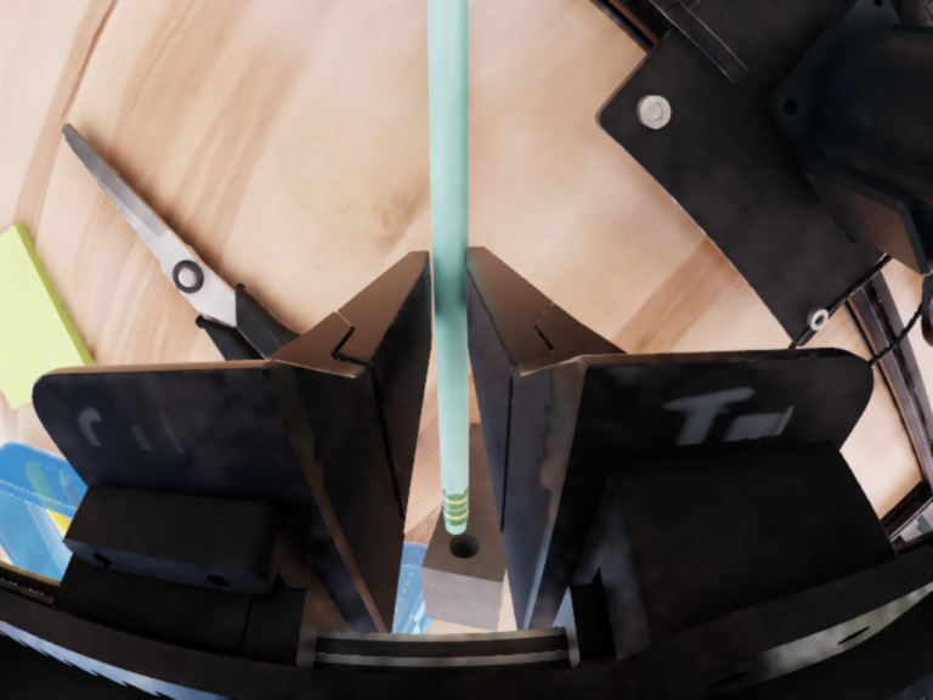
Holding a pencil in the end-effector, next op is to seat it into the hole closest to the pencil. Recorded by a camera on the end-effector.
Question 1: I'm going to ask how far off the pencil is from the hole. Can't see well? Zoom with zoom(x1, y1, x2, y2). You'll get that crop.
zoom(400, 460, 530, 590)
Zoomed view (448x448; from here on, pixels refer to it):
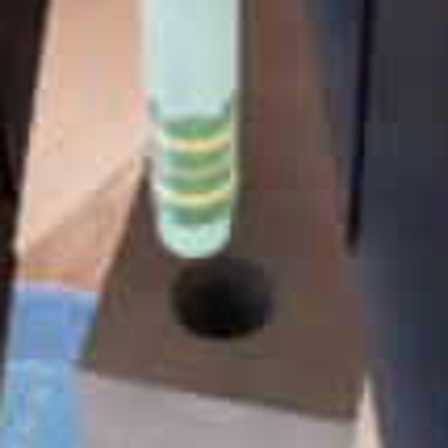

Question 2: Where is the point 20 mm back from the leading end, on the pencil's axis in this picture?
[191, 80]

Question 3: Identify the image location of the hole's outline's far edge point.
[222, 255]

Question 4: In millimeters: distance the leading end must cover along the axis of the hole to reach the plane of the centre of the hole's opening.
9.5 mm

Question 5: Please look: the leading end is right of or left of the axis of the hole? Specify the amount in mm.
left, 2.5 mm

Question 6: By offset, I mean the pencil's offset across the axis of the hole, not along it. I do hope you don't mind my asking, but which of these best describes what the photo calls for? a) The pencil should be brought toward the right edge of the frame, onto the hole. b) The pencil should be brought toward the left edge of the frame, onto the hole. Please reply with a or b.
a

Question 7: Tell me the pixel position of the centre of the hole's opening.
[222, 297]

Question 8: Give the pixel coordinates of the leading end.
[194, 234]

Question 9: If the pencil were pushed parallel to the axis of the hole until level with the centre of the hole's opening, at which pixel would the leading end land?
[195, 295]

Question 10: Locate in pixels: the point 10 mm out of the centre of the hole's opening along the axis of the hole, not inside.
[222, 232]
